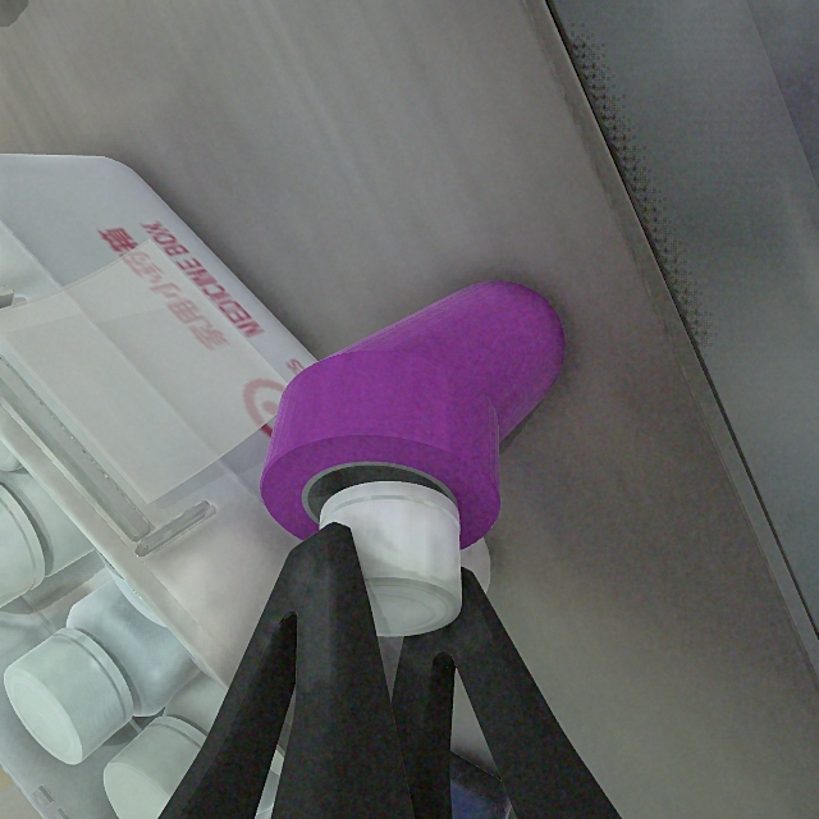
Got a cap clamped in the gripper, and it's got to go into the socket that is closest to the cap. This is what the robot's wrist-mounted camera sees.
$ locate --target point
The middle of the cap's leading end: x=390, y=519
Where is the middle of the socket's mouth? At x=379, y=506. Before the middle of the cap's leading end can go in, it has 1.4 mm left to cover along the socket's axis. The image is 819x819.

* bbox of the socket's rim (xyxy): [307, 465, 451, 542]
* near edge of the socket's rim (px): x=383, y=465
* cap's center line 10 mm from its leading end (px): x=388, y=568
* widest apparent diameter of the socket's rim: 145 px
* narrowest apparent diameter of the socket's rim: 76 px
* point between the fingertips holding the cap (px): x=384, y=558
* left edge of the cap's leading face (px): x=320, y=516
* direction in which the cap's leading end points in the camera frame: [0.00, -0.77, 0.64]
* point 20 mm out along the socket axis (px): x=368, y=608
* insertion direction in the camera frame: [0.06, -0.77, 0.64]
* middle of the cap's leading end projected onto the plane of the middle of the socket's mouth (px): x=390, y=513
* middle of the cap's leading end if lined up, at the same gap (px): x=378, y=513

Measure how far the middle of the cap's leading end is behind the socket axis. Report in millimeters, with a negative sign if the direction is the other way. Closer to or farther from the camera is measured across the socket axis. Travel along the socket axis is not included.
1.9

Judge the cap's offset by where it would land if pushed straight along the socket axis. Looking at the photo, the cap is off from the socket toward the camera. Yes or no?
No

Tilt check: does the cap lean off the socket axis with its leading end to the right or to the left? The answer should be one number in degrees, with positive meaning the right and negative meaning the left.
-3.5

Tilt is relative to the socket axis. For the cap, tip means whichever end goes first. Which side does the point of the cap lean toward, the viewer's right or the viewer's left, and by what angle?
The viewer's left, 3.5°

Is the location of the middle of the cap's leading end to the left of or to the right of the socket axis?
right

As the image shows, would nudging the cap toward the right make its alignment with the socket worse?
Yes
